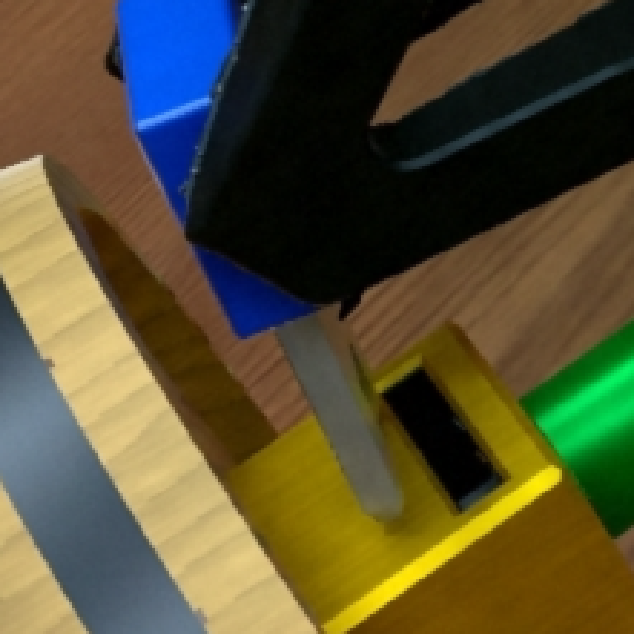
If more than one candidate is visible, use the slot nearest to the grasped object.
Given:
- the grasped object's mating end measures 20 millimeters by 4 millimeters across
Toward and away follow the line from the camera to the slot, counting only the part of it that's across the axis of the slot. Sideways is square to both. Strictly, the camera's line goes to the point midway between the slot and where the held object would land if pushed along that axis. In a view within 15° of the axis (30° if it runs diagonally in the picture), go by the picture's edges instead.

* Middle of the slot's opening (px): (437, 431)
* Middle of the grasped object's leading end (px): (376, 458)
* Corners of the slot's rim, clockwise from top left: (374, 388), (419, 357), (505, 477), (456, 511)
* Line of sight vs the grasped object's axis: 48.5 degrees
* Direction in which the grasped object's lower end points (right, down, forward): [0.25, 0.75, 0.61]
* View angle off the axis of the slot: 47.9 degrees
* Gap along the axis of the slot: 0.15 cm
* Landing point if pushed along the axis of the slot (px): (383, 468)
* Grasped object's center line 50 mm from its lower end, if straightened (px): (110, 87)
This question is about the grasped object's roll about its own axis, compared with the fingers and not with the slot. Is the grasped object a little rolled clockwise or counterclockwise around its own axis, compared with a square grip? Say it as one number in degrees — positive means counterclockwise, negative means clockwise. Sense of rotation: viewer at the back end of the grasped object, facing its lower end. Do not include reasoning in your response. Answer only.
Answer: -9.3
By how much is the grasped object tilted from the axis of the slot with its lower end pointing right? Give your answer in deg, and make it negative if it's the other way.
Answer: -7.5
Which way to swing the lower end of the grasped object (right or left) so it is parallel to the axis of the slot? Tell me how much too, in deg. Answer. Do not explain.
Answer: Right, 7.5 degrees
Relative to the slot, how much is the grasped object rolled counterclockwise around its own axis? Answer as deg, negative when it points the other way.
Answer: -12.4
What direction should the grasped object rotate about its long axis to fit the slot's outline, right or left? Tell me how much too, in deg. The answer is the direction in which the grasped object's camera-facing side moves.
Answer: Right, 12.4 degrees
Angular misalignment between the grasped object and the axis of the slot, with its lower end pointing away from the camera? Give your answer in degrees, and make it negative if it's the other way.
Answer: -0.1
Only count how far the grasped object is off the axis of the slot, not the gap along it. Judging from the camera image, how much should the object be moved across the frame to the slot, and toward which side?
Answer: 6.2 mm toward the right
